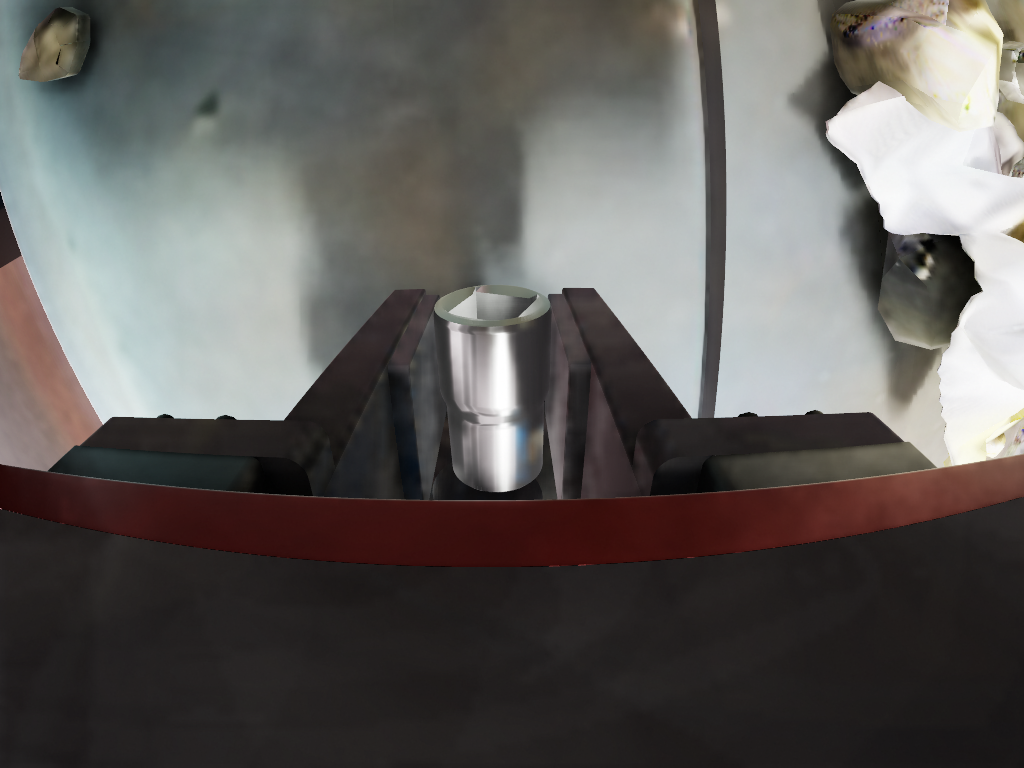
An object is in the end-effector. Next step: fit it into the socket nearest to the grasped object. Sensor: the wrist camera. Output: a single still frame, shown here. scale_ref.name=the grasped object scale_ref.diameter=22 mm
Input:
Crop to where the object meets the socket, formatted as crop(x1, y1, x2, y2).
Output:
crop(250, 280, 670, 700)
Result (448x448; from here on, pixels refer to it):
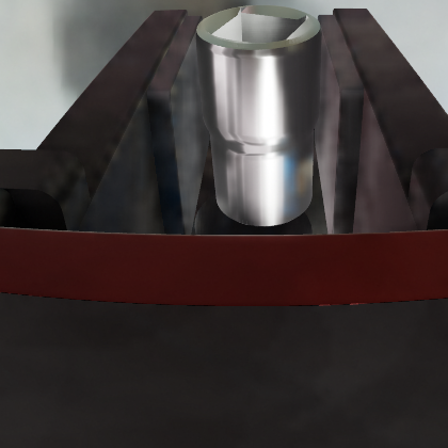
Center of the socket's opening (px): (253,226)
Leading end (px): (264,197)
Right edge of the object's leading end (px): (312,198)
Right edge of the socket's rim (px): (312,234)
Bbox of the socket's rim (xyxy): [194, 187, 312, 271]
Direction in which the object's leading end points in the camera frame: [0.01, 0.87, 0.49]
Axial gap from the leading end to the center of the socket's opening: 3 mm
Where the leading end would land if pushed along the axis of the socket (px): (262,208)
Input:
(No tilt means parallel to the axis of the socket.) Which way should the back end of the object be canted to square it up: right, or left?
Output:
It should be canted right.
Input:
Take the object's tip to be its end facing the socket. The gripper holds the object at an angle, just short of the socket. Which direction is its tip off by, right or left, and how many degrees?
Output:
Right, 8.3 degrees
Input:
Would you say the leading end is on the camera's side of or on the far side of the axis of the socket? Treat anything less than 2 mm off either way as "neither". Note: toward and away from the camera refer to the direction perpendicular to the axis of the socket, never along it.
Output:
Far side
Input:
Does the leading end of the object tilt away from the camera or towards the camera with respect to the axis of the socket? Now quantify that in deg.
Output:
Towards, 2.9 degrees
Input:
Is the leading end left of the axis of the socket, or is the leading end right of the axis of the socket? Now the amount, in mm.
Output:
Right, 1 mm
